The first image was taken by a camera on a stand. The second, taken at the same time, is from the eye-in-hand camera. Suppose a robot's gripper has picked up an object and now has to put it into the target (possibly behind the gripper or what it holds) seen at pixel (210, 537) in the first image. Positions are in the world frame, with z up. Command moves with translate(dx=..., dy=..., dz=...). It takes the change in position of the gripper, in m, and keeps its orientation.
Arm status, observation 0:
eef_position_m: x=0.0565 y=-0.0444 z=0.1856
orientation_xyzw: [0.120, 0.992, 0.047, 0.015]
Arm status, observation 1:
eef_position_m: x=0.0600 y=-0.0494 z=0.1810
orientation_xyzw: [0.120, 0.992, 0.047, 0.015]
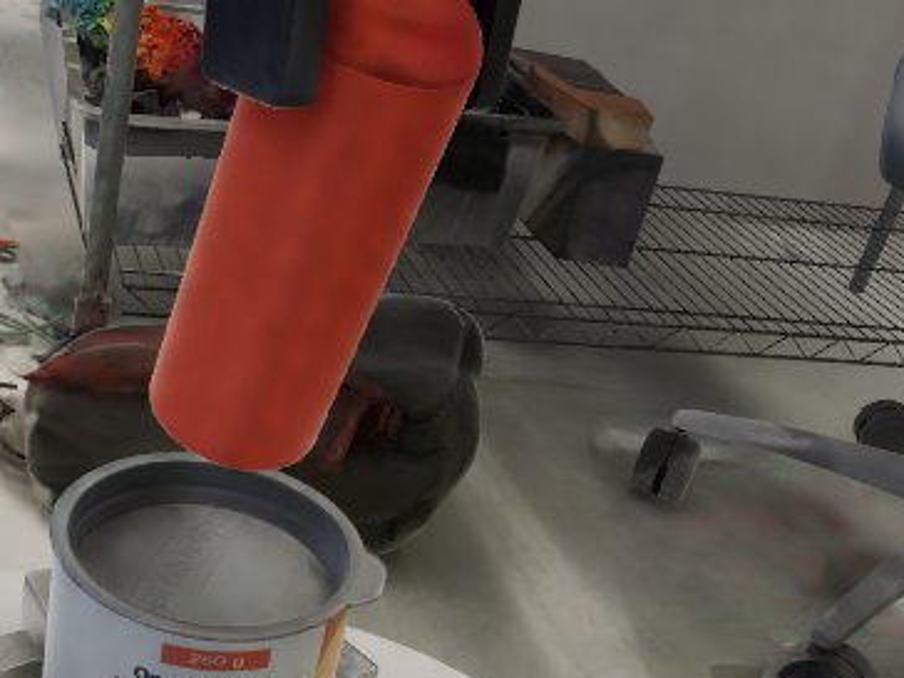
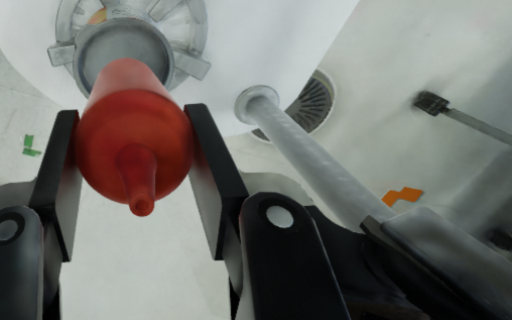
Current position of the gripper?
x=0.0600 y=-0.0494 z=0.1810
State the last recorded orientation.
[0.120, 0.992, 0.047, 0.015]
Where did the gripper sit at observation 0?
x=0.0565 y=-0.0444 z=0.1856
